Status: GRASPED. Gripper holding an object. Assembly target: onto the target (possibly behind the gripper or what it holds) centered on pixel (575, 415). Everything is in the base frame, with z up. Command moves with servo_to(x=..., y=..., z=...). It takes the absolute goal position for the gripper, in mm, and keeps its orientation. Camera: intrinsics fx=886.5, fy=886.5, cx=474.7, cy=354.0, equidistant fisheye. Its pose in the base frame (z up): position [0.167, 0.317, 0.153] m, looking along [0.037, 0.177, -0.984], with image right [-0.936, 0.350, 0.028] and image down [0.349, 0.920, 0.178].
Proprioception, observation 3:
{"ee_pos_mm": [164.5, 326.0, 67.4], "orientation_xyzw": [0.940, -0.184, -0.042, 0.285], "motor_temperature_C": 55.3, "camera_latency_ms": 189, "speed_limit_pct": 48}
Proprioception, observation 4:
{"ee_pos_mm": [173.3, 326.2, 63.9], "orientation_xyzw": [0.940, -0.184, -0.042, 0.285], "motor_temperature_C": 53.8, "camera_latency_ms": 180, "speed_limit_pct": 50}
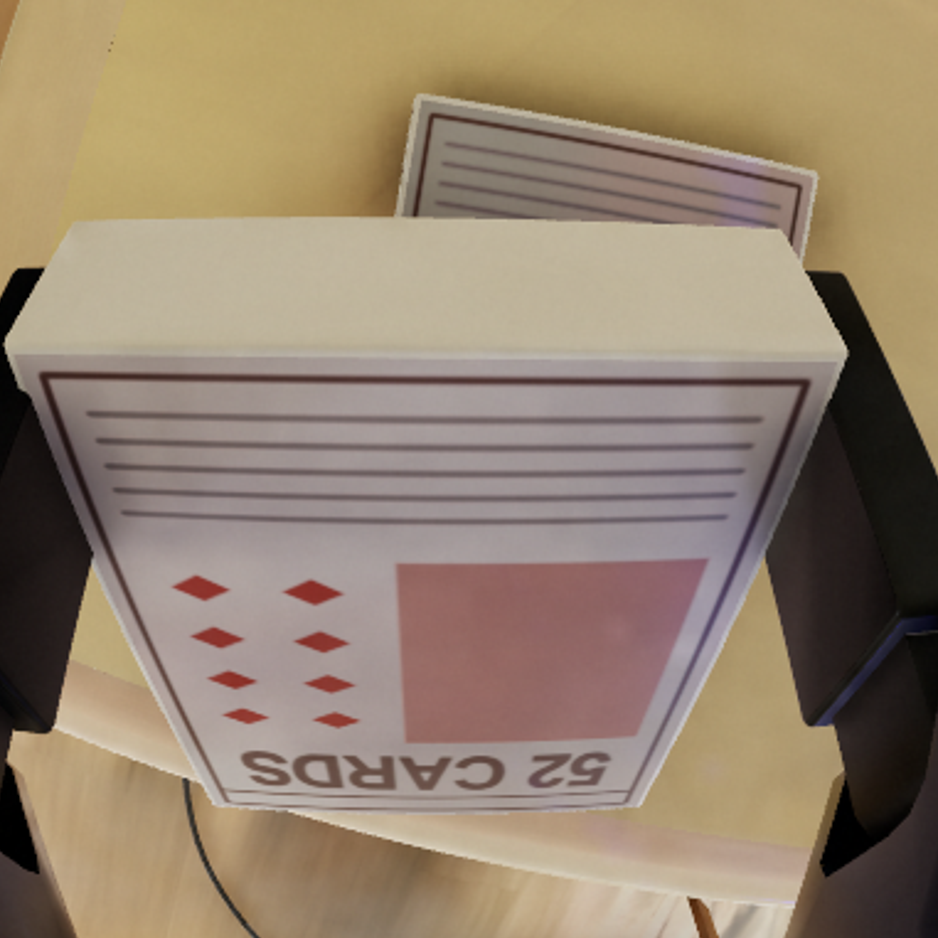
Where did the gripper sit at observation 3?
[164.5, 326.0, 67.4]
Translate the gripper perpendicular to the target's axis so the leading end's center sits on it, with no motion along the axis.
servo_to(x=149.6, y=327.8, z=63.9)
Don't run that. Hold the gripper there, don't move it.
servo_to(x=173.3, y=326.2, z=63.9)
